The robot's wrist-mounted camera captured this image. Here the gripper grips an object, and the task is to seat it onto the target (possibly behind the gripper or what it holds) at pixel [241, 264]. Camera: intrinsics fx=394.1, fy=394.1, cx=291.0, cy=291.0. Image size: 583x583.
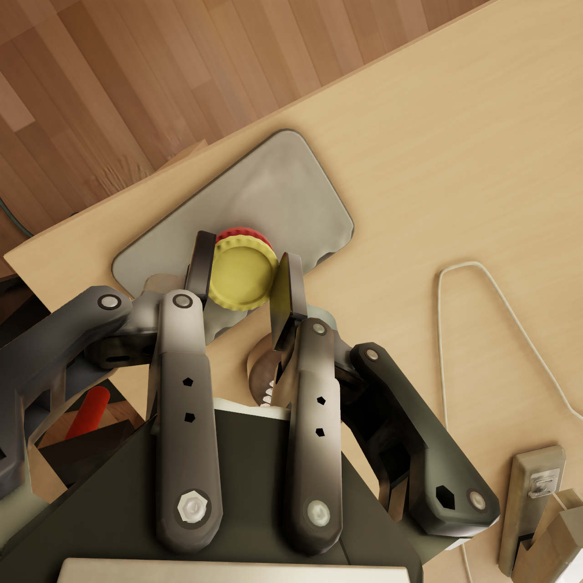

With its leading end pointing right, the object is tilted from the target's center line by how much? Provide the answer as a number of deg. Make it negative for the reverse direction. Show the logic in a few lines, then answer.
Leading end at [240, 271]
10 mm back along its center line: [242, 280]
If it were straight, that would be at [241, 280]
The difference has a component of 0.4 px right
At about 2.55 px/mm, that's 0.4 / 2.55 = 0.2 mm
Its back end leans asin(0.2 / 10) = 1° that way, so its leading end points left
=> -1
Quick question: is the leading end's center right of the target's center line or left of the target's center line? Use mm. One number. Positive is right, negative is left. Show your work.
Leading end at [240, 271], target at [241, 264]
Gap along the axis ≈ 15.1 mm
Pushed straight on, it lands at [239, 259]
Its miss has a component of 0.7 px left
Scale that way ≈ 2.22 px/mm
Offset = 0.7 / 2.22 = 0.3 mm
=> -0.3
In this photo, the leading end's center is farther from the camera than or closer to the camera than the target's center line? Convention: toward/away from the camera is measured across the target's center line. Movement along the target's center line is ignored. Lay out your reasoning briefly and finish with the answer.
Leading end at [240, 271], target at [241, 264]
Gap along the axis ≈ 15.1 mm
Pushed straight on, it lands at [239, 259]
Its miss has a component of 5.0 px closer to the camera
Scale that way ≈ 2.08 px/mm
Offset = 5.0 / 2.08 = 2.4 mm
=> closer
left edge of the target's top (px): [205, 267]
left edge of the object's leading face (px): [202, 275]
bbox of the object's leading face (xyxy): [202, 234, 278, 305]
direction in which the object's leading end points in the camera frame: [-0.17, -0.42, 0.89]
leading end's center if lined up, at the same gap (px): [242, 276]
